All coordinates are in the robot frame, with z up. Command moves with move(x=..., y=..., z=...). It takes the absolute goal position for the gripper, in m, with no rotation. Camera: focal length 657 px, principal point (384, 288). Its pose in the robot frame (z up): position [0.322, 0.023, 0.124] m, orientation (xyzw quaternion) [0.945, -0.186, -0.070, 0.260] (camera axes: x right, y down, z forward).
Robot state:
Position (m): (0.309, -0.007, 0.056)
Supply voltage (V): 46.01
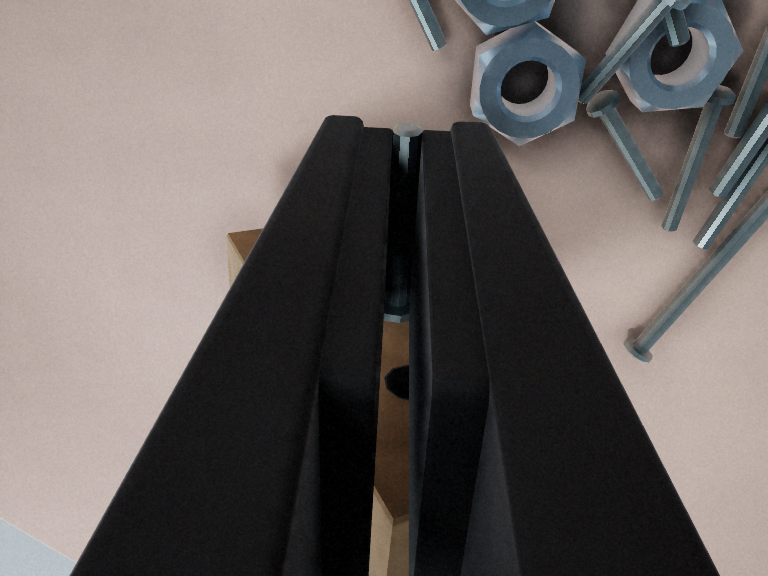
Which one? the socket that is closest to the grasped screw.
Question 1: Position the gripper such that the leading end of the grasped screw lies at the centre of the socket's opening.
move(x=0.306, y=-0.019, z=0.054)

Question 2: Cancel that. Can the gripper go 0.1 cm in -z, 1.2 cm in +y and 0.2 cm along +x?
move(x=0.311, y=0.005, z=0.055)
